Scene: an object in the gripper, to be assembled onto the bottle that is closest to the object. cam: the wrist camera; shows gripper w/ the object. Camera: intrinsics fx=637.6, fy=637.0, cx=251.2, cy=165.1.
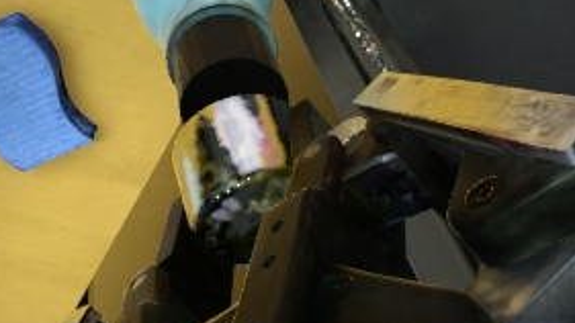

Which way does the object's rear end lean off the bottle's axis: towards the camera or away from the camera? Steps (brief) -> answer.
If it were straight, the object would be seen about 38° from end-on
It's seen about 47° from end-on
Its rear end leans 47 - 38 = 9° away from the camera, so its leading end points towards the camera
Final answer: away

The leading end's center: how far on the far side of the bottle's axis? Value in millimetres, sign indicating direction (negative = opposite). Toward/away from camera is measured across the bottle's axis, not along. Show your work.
Leading end at x=238, y=145, bottle at x=234, y=106
Gap along the axis ≈ 14.1 mm
Pushed straight on, it lands at x=231, y=118
Its miss has a component of 10.4 px away from the camera
Scale that way ≈ 2.69 px/mm
Offset = 10.4 / 2.69 = 3.9 mm
Final answer: 3.9
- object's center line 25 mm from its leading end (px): x=261, y=211
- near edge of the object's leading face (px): x=226, y=97
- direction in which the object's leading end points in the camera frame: [-0.26, -0.71, 0.66]
